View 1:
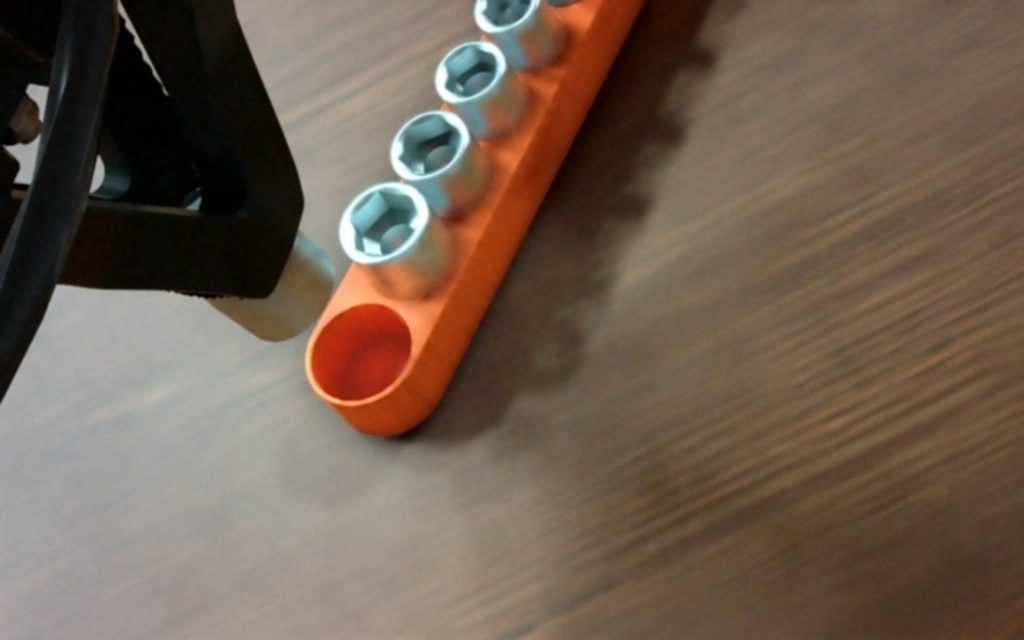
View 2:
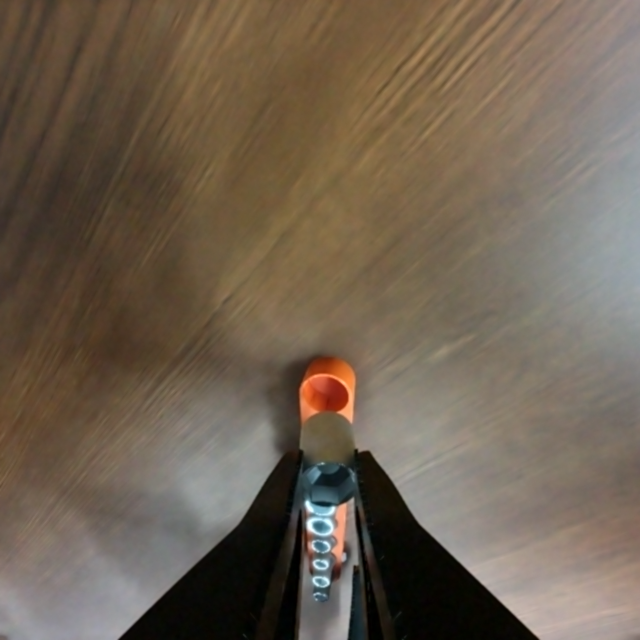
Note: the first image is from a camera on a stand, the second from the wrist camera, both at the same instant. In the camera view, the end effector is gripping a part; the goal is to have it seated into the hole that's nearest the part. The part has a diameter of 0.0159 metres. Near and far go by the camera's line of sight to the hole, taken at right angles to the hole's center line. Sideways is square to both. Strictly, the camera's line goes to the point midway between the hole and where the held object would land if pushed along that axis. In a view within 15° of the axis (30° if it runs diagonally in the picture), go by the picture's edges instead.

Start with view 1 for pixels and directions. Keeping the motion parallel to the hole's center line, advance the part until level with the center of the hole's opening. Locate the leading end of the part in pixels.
(340, 348)
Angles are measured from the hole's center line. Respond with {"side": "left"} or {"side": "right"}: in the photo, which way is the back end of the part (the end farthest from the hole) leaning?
{"side": "left"}
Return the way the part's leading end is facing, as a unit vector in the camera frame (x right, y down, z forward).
[0.52, 0.41, 0.74]
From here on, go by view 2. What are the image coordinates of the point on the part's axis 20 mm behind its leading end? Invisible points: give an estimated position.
(329, 483)
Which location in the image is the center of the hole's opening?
(325, 395)
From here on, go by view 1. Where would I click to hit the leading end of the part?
(291, 293)
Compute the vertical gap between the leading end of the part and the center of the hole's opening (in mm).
17.7 mm
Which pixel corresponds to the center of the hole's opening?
(360, 351)
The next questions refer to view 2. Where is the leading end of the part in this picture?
(327, 431)
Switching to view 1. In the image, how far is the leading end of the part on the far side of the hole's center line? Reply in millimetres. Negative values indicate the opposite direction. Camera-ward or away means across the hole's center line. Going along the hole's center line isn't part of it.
2.9
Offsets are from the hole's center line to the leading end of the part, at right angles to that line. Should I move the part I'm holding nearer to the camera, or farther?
I should move it nearer.
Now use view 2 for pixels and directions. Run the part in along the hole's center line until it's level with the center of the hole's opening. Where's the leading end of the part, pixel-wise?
(335, 395)
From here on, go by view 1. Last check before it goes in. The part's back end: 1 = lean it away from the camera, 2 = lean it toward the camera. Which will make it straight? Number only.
2
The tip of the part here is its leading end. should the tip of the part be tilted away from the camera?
yes
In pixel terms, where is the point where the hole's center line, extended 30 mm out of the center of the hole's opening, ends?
(275, 255)
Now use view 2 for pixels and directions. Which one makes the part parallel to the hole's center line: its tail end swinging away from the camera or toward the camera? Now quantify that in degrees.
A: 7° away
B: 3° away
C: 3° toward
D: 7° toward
A
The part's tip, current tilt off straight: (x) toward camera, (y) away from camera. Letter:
y
